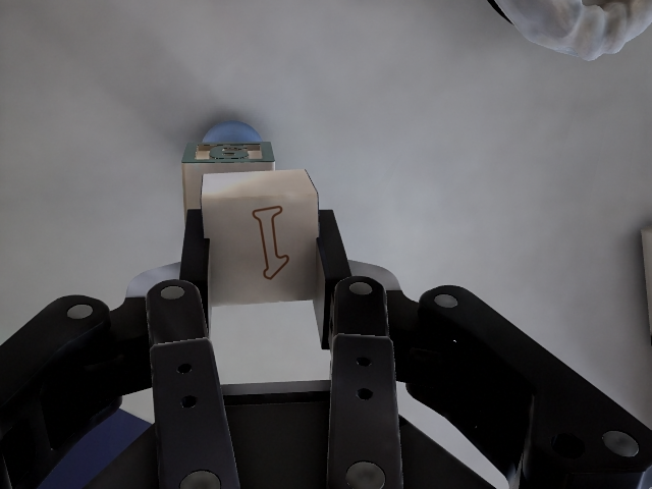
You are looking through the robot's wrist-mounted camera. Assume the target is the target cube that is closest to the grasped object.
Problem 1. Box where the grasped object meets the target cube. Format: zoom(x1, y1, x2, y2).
zoom(160, 100, 410, 350)
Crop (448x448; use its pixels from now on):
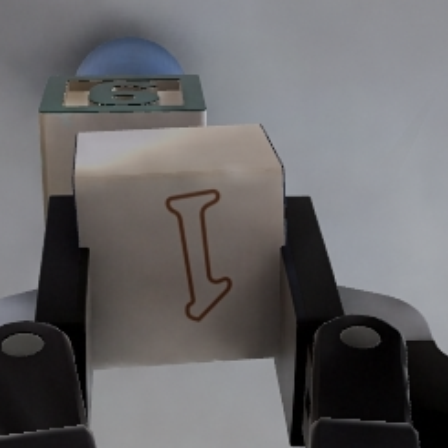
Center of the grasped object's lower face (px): [174, 213]
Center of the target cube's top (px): [125, 192]
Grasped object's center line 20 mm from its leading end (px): [178, 250]
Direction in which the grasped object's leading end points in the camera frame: [-0.13, -0.32, 0.94]
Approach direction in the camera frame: [-0.12, -0.34, 0.93]
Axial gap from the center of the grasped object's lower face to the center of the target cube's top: 16.1 mm
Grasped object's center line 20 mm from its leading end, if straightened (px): [177, 252]
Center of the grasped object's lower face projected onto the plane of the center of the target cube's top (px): [172, 186]
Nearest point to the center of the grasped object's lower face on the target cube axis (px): [124, 219]
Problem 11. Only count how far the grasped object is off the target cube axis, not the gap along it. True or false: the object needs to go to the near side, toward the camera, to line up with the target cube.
False
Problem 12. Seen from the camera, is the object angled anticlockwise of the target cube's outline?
Yes
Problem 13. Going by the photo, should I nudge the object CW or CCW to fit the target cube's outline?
Nudge it 2° CW.
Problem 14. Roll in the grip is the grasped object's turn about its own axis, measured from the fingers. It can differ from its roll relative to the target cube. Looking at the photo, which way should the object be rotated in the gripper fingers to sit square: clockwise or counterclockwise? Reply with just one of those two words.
clockwise
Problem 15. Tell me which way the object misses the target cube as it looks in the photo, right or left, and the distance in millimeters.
Right, 8.5 millimeters
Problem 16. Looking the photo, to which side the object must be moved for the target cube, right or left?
Left
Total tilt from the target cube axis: 1°
